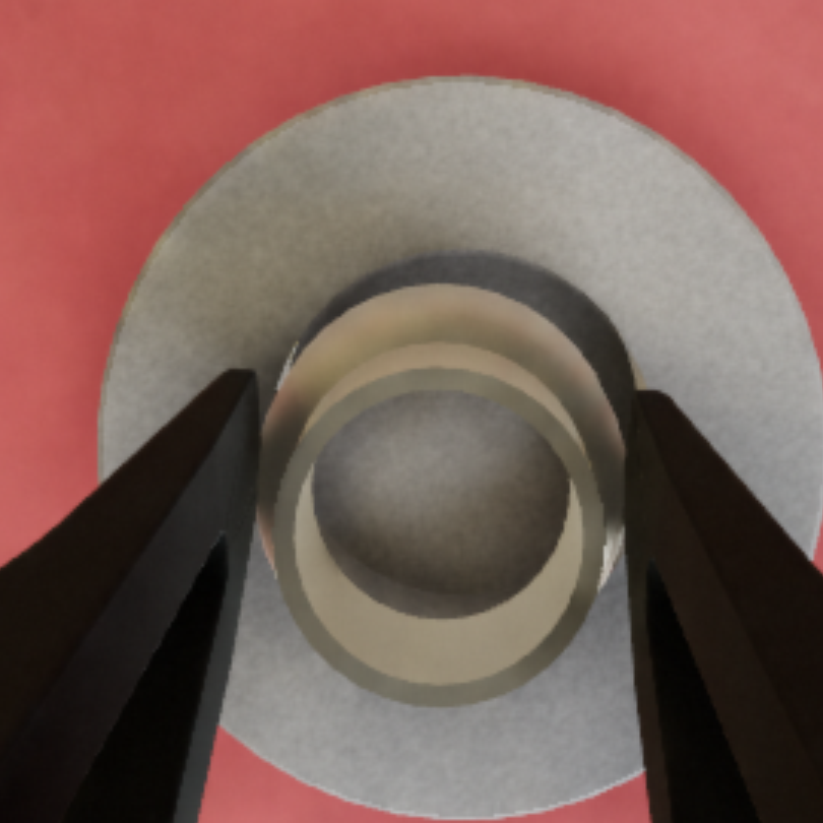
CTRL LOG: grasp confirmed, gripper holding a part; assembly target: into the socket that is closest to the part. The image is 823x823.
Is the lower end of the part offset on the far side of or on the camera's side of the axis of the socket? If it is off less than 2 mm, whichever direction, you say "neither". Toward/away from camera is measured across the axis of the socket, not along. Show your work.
Leading end at (441, 463), socket at (461, 443)
Gap along the axis ≈ 4.7 mm
Pushed straight in, it lands at (441, 448)
Its miss has a component of 4.4 px away from the camera
Scale that way ≈ 9.17 px/mm
Offset = 4.4 / 9.17 = 0.5 mm
So: neither
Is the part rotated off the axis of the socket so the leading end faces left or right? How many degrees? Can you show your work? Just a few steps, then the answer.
Leading end at (441, 463)
10 mm back along its center line: (439, 500)
If it were straight, that would be at (441, 501)
The difference has a component of 1.1 px left
At about 10.28 px/mm, that's 1.1 / 10.28 = 0.1 mm
Its tail end leans asin(0.1 / 10) = 1° that way, so its leading end points right
So: 1° right
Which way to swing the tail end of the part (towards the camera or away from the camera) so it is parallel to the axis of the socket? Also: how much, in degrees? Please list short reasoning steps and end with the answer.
If it were straight, the part would be seen about 20° from end-on
It's seen about 20° from end-on
Its tail end leans 20 - 20 = 0°
So: 0°
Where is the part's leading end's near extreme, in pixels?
(439, 283)
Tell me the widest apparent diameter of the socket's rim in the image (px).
394
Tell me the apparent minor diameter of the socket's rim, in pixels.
384
